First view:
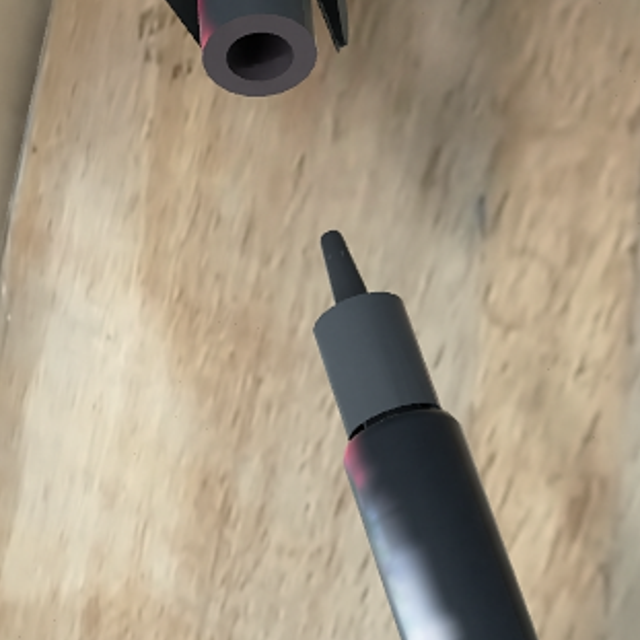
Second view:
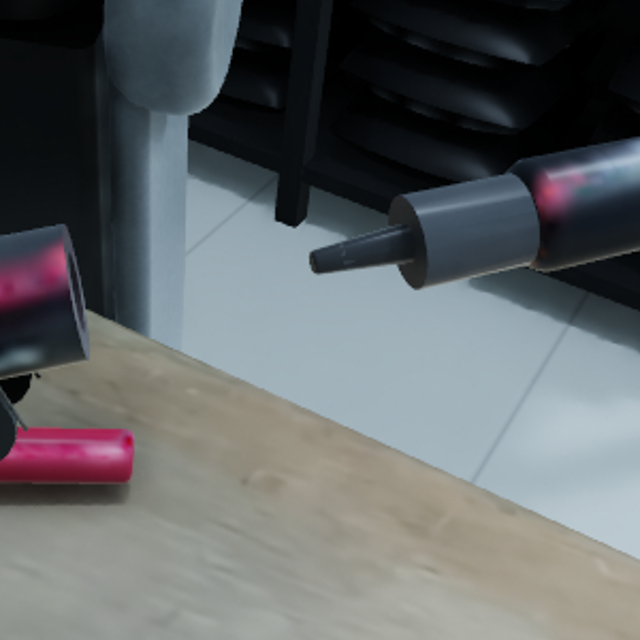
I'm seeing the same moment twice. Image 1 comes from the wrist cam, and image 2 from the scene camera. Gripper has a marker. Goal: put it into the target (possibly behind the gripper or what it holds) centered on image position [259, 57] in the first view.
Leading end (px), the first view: (329, 235)
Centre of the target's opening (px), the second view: (76, 292)
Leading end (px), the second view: (312, 263)
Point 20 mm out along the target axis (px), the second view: (254, 256)
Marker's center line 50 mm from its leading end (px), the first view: (457, 605)

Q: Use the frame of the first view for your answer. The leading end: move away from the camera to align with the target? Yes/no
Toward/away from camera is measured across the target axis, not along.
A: No

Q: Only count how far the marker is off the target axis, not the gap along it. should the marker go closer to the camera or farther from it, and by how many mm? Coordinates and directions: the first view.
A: closer to the camera, 1.7 mm

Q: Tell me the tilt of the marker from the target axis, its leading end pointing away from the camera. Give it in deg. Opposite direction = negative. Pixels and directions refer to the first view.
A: 1

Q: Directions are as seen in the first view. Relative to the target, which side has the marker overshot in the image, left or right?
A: Right
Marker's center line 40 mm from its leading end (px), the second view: (603, 200)
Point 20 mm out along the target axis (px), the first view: (272, 186)
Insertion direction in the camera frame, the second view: [-0.97, 0.18, -0.14]
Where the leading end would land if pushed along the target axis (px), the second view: (84, 308)
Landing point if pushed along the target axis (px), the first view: (310, 61)

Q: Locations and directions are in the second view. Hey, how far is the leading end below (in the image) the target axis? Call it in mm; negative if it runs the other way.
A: 2.0

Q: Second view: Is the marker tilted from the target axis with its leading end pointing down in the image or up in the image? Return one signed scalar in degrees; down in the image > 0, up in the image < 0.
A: 1
